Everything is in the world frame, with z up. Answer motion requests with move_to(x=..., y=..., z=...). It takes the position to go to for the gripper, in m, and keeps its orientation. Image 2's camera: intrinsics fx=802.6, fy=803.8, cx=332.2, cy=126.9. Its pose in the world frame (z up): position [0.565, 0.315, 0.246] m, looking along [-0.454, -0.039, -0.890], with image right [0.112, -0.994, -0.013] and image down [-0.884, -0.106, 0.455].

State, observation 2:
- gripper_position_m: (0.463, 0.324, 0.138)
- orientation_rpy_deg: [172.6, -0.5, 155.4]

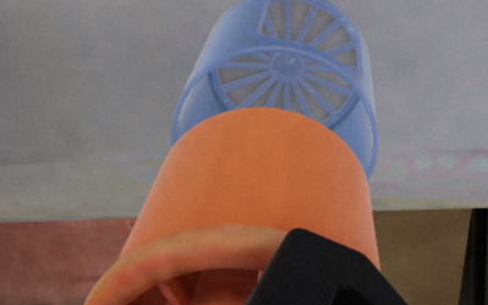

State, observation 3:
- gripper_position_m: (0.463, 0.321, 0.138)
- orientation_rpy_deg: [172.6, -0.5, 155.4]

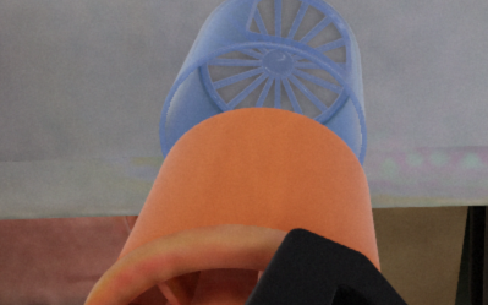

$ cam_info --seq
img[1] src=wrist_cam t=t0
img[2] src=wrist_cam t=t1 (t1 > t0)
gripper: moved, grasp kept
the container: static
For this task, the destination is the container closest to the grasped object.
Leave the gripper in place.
move_to(x=0.463, y=0.321, z=0.138)
